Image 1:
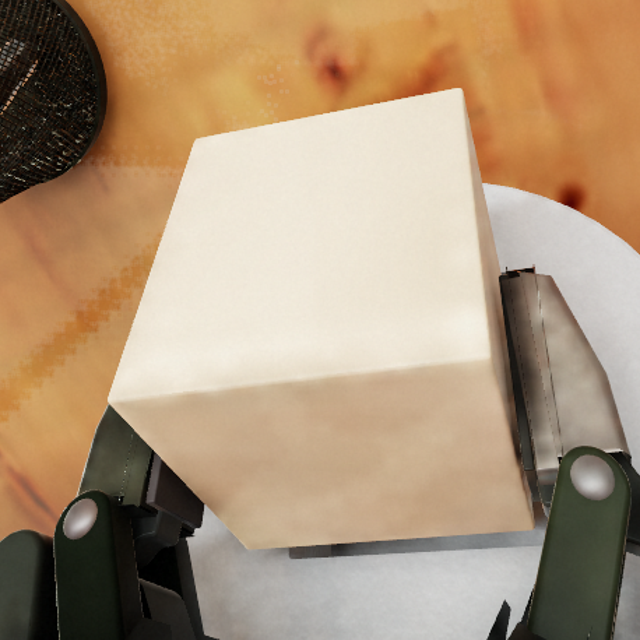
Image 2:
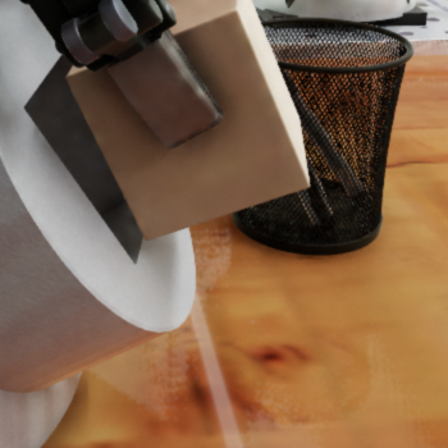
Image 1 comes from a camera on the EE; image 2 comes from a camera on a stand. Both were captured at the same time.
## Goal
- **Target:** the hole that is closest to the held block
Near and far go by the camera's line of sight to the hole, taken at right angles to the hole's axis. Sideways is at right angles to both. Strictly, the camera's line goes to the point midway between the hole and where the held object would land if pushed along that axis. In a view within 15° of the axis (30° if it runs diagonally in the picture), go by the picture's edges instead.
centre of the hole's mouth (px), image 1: [417, 402]
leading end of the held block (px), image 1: [387, 397]
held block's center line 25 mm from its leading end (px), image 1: [359, 333]
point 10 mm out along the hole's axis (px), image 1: [408, 385]
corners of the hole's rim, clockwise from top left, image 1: [305, 297], [525, 269], [569, 544], [288, 559]
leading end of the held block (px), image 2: [119, 128]
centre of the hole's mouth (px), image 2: [97, 150]
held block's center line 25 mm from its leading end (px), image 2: [183, 104]
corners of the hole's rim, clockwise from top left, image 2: [64, 50], [156, 185], [135, 265], [23, 107]
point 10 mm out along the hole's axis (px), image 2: [120, 138]
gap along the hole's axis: 9.7 mm
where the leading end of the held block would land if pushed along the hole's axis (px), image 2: [97, 140]
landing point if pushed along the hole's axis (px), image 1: [397, 412]
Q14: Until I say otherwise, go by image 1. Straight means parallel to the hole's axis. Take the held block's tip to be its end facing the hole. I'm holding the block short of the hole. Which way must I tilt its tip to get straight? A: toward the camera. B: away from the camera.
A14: B
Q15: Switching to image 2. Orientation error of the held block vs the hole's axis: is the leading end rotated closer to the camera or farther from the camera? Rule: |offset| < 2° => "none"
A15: closer
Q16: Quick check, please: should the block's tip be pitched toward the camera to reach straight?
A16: No
